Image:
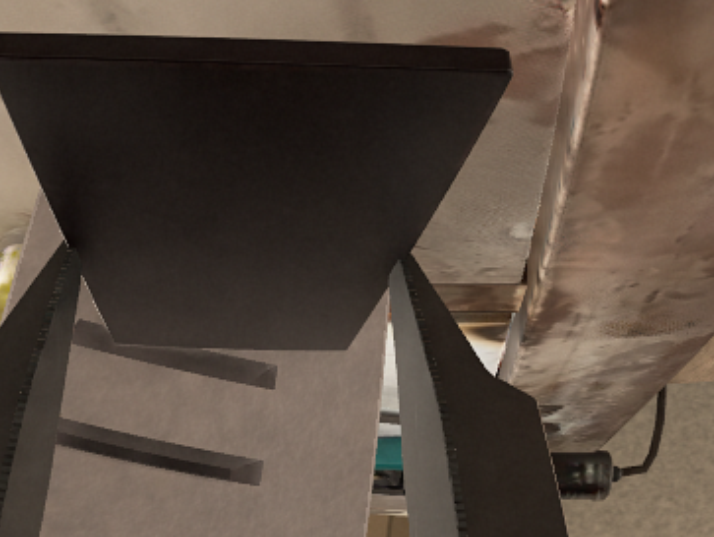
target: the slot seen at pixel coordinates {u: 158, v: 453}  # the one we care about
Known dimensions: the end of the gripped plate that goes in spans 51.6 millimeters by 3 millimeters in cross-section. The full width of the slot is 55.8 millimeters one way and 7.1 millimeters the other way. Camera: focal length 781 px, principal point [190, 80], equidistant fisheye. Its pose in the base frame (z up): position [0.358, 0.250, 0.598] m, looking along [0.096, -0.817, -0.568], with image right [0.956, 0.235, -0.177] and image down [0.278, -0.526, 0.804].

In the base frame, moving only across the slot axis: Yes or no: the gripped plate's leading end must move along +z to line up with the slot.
yes
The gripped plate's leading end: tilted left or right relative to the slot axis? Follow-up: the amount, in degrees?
right, 15°
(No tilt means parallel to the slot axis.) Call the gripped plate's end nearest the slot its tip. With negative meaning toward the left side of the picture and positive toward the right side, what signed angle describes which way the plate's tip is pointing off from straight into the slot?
+15°
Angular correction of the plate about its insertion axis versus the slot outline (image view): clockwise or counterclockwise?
clockwise
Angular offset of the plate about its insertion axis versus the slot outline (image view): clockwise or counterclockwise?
counterclockwise
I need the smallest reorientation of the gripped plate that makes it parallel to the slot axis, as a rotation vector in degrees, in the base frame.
[-2, 0, -15]
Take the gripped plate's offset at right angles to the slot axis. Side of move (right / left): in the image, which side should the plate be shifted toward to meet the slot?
Left
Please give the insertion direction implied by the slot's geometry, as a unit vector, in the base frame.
[0.00, -1.00, 0.00]
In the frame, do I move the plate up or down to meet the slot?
down
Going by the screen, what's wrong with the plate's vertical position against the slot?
It's high
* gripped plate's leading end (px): [230, 343]
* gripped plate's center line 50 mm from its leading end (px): [236, 267]
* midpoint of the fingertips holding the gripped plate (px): [237, 253]
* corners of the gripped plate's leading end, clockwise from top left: [114, 331], [346, 338], [347, 351], [113, 343]
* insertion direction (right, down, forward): [-0.24, 0.53, 0.82]
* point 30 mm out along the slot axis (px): [185, 441]
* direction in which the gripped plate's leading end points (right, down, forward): [0.03, 0.55, 0.83]
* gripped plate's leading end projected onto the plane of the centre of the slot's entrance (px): [191, 374]
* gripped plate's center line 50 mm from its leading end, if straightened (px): [316, 272]
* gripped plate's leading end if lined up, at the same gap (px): [192, 438]
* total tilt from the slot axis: 15°
